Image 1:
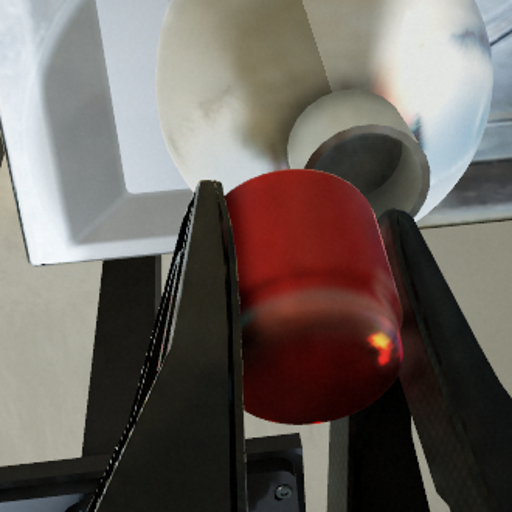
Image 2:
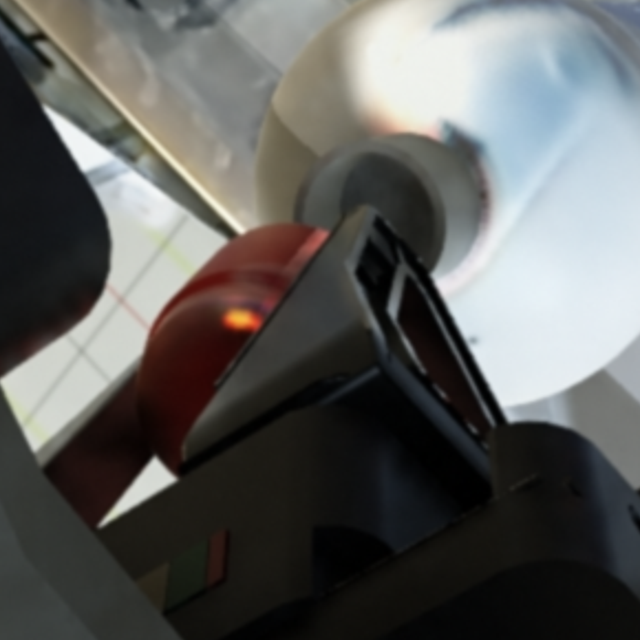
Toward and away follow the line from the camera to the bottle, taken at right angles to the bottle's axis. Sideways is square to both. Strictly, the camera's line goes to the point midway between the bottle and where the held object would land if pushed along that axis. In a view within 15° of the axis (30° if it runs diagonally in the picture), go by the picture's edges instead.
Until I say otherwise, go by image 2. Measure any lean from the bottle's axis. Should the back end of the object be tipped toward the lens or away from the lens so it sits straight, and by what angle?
Away from the lens, 5.1°
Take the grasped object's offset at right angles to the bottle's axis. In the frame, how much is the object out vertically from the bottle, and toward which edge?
8.7 mm, toward the bottom edge
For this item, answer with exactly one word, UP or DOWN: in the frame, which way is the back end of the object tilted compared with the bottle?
DOWN
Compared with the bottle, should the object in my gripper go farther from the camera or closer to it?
It should go closer to the camera.
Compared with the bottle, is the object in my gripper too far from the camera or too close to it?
It's too far from the camera.
